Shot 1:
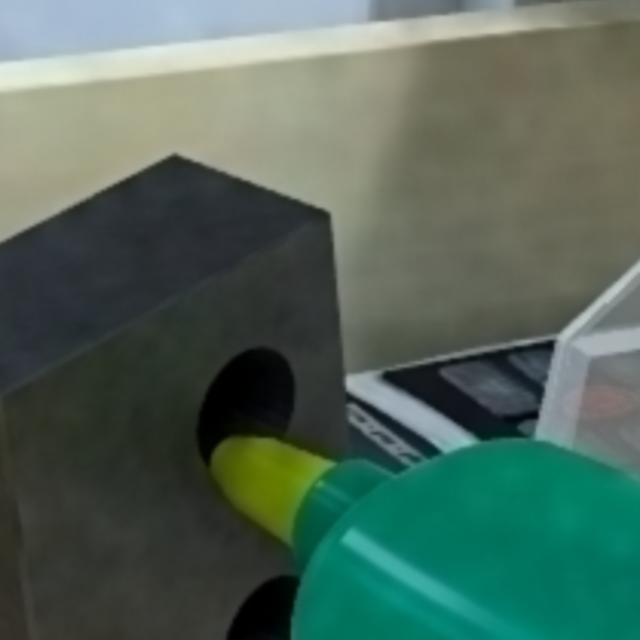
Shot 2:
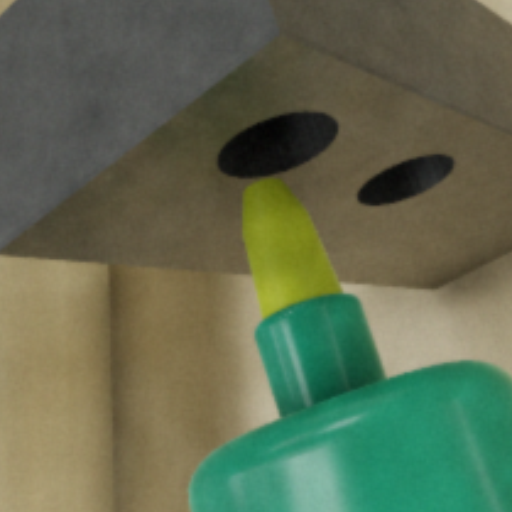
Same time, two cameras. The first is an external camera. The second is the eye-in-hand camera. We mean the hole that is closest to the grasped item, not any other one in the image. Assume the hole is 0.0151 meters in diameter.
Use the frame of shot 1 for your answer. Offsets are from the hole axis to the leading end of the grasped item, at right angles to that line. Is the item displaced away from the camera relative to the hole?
No

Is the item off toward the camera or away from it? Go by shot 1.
toward

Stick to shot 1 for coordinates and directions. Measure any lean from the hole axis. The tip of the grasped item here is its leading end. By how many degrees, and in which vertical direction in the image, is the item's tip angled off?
3° up

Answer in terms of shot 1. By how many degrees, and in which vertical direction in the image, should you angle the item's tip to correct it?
3° down

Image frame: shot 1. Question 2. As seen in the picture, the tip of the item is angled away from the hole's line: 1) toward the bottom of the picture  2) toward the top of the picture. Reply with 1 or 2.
2

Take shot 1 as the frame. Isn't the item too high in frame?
No

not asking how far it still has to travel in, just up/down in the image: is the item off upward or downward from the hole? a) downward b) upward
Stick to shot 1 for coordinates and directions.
a
